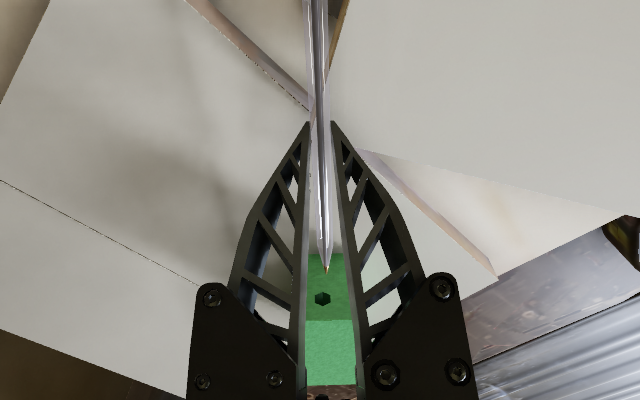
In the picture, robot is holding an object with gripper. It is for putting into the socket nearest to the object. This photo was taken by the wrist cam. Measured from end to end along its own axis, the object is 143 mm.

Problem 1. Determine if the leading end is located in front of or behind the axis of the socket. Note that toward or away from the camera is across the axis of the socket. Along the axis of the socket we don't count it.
behind
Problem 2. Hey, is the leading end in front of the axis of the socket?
no
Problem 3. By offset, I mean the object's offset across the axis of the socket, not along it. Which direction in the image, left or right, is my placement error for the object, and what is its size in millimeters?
Right, 2 mm
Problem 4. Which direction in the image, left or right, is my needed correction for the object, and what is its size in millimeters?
Left, 2 mm
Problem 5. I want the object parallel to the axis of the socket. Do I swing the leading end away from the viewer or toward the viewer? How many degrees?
toward, 1°
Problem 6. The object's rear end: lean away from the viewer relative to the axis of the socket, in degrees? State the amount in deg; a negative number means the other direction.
-1
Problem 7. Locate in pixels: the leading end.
x=326, y=273
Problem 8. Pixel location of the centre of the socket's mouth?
x=322, y=298
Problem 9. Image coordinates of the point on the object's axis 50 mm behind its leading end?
x=322, y=184
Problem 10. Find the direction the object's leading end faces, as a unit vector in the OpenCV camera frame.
[0.04, 0.78, 0.62]
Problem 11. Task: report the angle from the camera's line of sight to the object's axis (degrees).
41°
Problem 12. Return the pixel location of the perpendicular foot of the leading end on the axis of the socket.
x=321, y=276
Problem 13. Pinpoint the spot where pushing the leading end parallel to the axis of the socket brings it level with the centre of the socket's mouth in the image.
x=327, y=295
